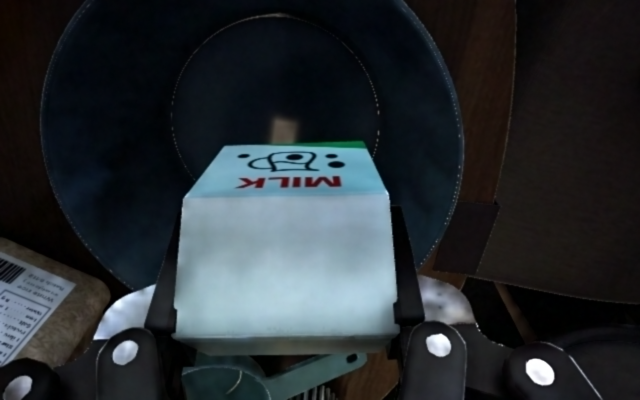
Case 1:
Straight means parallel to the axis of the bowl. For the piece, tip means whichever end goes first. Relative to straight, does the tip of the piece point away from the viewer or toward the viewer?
away
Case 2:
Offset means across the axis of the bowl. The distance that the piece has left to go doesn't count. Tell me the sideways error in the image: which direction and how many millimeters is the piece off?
Right, 19.7 mm
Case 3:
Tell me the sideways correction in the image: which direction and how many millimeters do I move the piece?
Left, 19.7 mm
